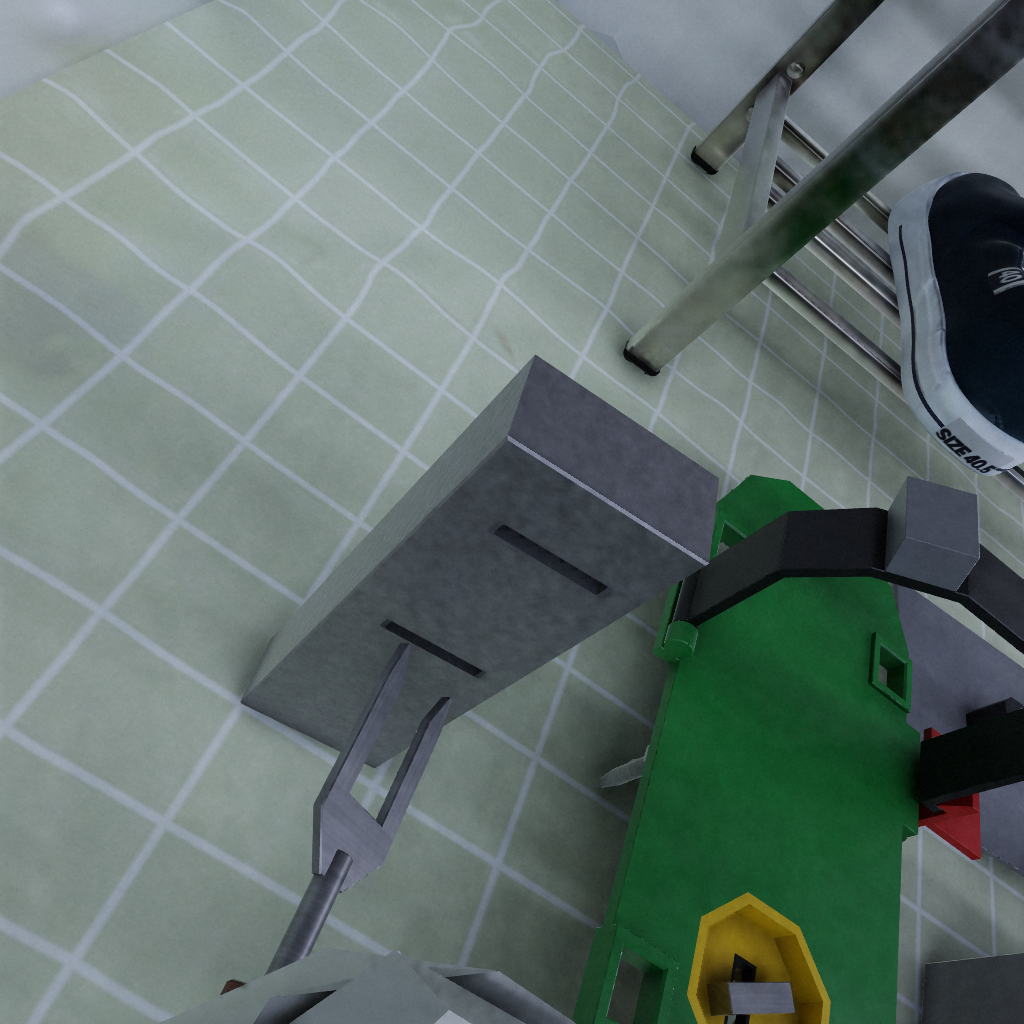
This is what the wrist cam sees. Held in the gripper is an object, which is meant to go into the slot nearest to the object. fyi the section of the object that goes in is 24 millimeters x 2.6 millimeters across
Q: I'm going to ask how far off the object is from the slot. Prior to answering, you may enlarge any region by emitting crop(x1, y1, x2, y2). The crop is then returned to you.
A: crop(160, 560, 620, 1020)
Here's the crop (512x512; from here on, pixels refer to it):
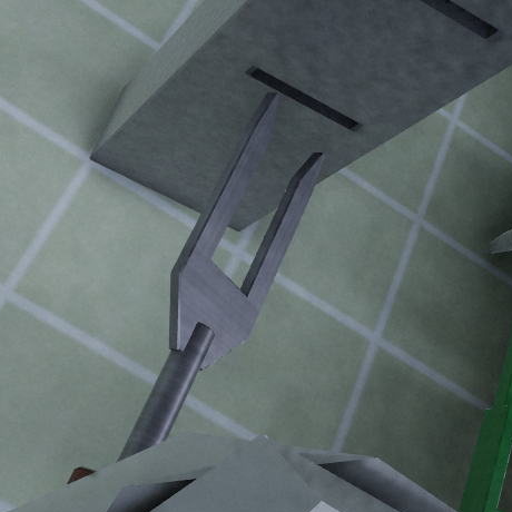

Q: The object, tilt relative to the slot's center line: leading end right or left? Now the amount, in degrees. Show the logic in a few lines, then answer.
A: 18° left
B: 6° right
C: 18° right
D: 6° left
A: Leading end at (297, 124)
50 mm back along its center line: (187, 354)
If it were straight, that would be at (215, 364)
The difference has a component of 29.5 px left
At about 5.66 px/mm, that's 29.5 / 5.66 = 5.2 mm
Its back end leans asin(5.2 / 50) = 6° that way, so its leading end points right
=> B

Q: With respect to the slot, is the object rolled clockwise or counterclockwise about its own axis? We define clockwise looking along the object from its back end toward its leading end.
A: clockwise
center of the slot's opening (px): (304, 99)
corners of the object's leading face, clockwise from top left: (266, 90), (276, 90), (326, 156), (316, 155)
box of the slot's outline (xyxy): [249, 68, 359, 129]
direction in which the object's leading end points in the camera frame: [0.33, -0.70, 0.63]
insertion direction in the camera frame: [0.23, -0.74, 0.64]
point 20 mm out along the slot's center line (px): (276, 182)
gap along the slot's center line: 6.1 mm
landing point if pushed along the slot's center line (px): (305, 100)
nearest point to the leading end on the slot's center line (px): (296, 123)
